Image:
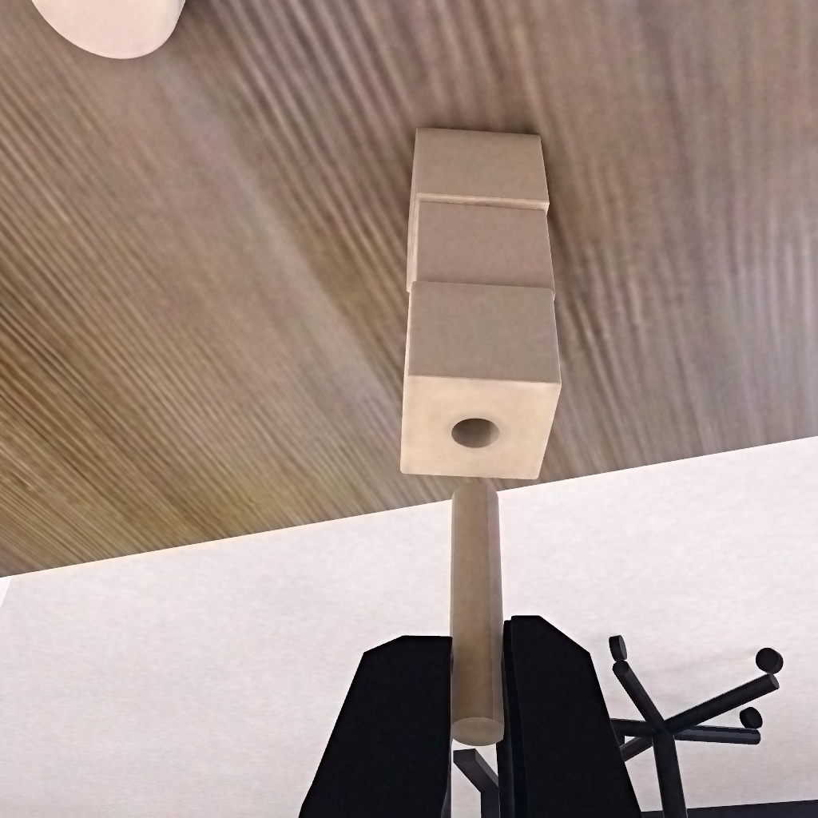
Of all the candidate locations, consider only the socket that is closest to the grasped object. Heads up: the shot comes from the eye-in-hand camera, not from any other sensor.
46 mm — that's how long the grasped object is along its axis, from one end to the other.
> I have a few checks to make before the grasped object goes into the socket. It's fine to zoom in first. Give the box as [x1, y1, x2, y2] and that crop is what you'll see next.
[300, 330, 670, 700]
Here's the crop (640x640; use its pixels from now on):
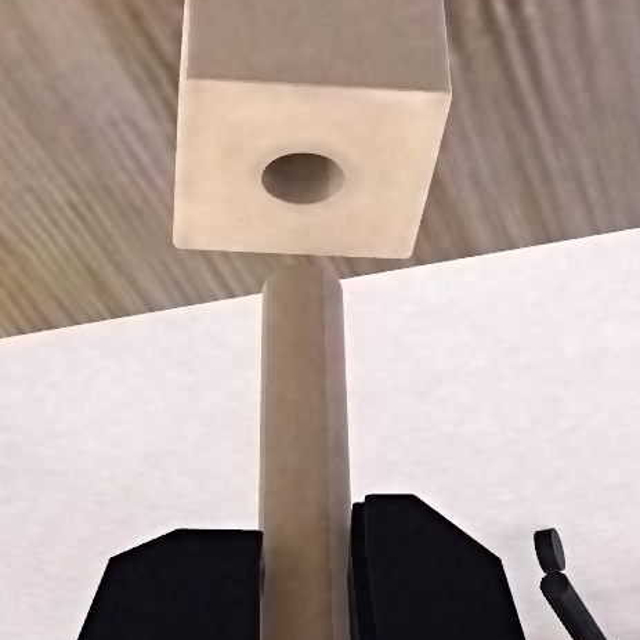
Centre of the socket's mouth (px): (302, 180)
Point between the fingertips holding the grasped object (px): (304, 586)
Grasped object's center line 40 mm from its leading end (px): (306, 627)
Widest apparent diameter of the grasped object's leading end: 81 px
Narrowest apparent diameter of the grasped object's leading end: 55 px
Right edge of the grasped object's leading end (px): (342, 289)
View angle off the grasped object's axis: 47 degrees
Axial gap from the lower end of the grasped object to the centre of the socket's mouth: 15.2 mm
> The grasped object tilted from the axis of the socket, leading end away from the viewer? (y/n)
Yes
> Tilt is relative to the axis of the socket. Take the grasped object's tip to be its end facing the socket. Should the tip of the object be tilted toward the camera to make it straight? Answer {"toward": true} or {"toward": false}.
{"toward": true}
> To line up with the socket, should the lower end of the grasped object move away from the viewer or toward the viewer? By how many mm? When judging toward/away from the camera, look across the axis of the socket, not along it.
Away, 0.3 mm
